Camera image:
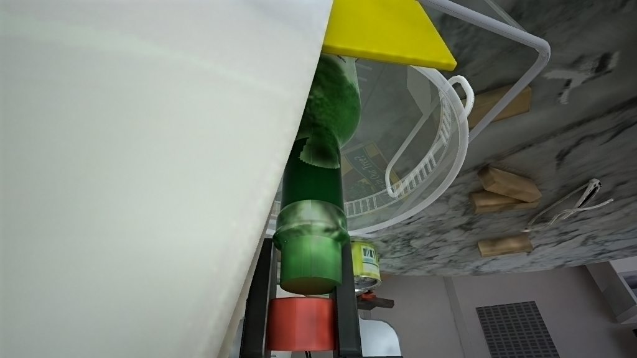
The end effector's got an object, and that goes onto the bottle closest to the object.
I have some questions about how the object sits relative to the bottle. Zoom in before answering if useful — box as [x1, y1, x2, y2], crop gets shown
[230, 228, 360, 358]
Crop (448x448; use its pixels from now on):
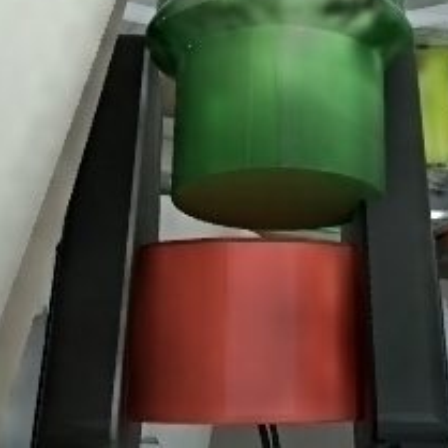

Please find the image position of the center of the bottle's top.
[278, 202]

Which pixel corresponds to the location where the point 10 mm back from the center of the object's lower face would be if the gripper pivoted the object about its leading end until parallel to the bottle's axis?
[246, 363]

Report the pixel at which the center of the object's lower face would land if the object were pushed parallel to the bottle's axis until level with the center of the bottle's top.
[250, 227]

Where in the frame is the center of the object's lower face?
[250, 250]

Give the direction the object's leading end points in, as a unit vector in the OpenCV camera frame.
[-0.01, -0.87, 0.49]

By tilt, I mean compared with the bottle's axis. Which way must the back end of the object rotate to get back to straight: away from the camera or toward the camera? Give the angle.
Toward the camera, 8°

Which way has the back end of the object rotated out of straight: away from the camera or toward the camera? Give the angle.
Away from the camera, 8°

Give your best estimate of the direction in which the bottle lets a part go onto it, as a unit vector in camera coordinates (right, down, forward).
[-0.01, -0.79, 0.61]

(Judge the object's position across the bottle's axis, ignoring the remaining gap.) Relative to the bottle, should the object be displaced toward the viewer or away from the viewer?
Toward the viewer

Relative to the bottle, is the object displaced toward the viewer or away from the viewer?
Away from the viewer

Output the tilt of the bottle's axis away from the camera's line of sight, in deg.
74°

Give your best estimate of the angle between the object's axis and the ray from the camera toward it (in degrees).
84°

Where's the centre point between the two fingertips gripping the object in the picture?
[253, 67]

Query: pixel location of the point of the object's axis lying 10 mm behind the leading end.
[247, 364]
